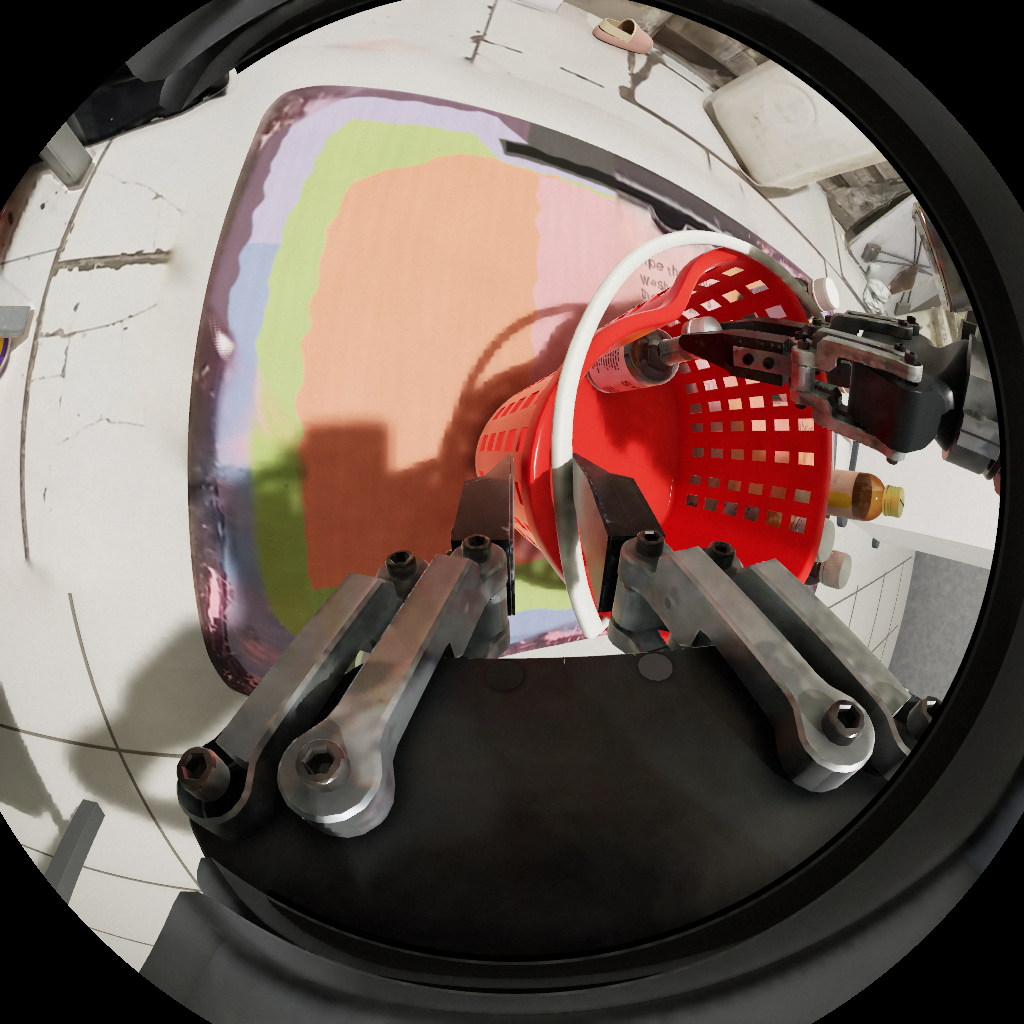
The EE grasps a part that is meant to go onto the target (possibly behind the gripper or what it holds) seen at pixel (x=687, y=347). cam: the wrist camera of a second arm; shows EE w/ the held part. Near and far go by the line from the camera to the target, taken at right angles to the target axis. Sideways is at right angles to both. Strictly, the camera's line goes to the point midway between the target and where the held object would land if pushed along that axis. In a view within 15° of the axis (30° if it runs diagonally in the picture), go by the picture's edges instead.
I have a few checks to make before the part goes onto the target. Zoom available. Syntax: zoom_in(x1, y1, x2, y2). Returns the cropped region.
zoom_in(630, 300, 730, 400)
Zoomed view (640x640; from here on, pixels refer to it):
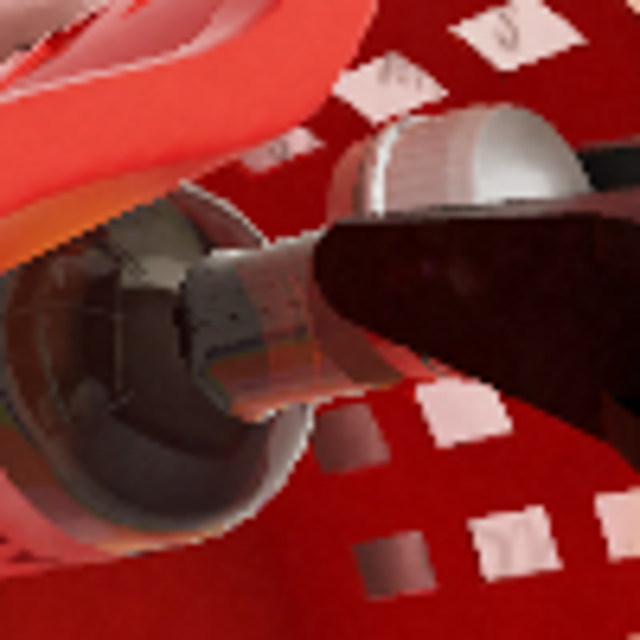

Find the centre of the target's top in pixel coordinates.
(365, 305)

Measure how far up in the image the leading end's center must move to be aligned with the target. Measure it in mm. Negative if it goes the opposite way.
-3.0

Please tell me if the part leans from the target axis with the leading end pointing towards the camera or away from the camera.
Towards

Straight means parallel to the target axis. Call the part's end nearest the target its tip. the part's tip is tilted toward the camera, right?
yes

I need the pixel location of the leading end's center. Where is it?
(400, 261)

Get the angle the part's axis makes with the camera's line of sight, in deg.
57 degrees

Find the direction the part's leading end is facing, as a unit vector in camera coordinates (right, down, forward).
[-0.48, -0.07, 0.87]

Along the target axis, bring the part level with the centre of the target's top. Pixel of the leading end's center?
(380, 265)

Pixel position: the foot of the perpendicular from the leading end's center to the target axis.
(385, 300)

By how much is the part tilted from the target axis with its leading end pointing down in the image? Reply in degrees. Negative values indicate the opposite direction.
1

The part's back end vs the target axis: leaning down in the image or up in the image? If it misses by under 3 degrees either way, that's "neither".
neither

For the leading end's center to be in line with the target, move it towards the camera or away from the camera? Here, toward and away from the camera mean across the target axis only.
Towards

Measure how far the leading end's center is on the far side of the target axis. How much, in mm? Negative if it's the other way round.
3.4

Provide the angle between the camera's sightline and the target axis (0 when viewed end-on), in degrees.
48 degrees

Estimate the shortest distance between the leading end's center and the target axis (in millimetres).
4.5 mm
